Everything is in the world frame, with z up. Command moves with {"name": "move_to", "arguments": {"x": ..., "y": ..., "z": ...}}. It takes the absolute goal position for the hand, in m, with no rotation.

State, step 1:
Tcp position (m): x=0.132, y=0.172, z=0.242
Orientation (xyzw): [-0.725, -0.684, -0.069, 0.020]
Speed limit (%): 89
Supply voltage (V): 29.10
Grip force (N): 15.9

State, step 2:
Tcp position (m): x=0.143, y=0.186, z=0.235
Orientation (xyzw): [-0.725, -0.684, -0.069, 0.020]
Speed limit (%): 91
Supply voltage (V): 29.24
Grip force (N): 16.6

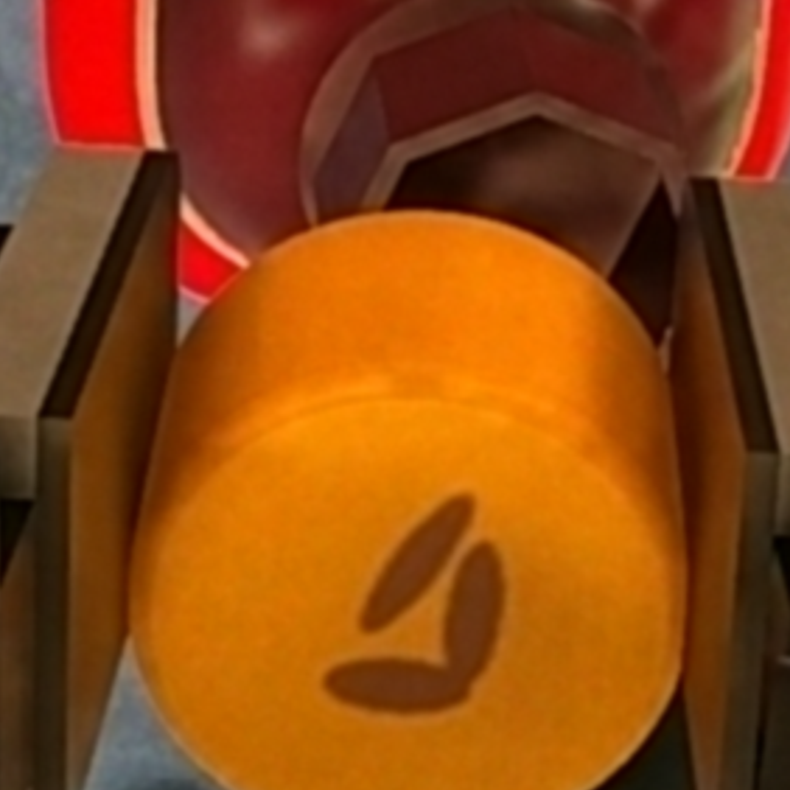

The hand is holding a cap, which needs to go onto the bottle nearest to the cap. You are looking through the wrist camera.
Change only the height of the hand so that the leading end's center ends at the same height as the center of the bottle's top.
{"name": "move_to", "arguments": {"x": 0.143, "y": 0.186, "z": 0.222}}
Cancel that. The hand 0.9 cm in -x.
{"name": "move_to", "arguments": {"x": 0.134, "y": 0.186, "z": 0.235}}
